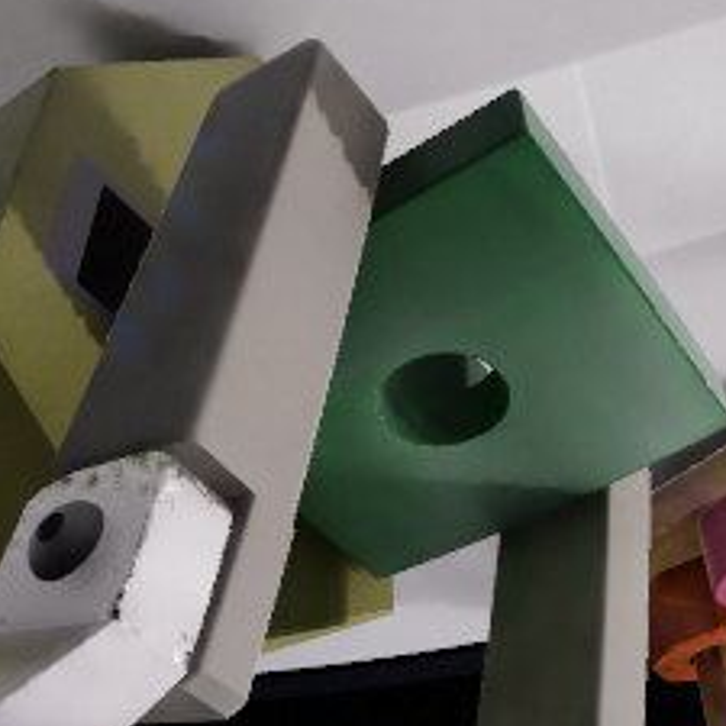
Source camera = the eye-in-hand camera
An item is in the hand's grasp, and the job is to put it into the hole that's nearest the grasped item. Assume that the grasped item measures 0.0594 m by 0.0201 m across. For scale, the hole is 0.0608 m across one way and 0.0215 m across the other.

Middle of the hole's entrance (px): (228, 351)
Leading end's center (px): (267, 432)
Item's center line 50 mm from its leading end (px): (567, 283)
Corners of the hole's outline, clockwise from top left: (103, 182), (345, 400), (345, 499), (75, 281)
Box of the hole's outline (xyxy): [75, 182, 345, 499]
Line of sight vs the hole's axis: 59 deg
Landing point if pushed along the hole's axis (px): (257, 436)
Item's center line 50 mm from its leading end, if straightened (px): (566, 286)
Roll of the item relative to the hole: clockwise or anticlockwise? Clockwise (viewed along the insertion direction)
Clockwise
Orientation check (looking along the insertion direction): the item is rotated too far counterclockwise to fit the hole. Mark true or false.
False
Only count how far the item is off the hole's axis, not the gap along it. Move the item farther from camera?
Yes
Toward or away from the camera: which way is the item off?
Toward the camera
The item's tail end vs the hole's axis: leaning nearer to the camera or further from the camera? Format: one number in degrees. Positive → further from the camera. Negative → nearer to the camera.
+1
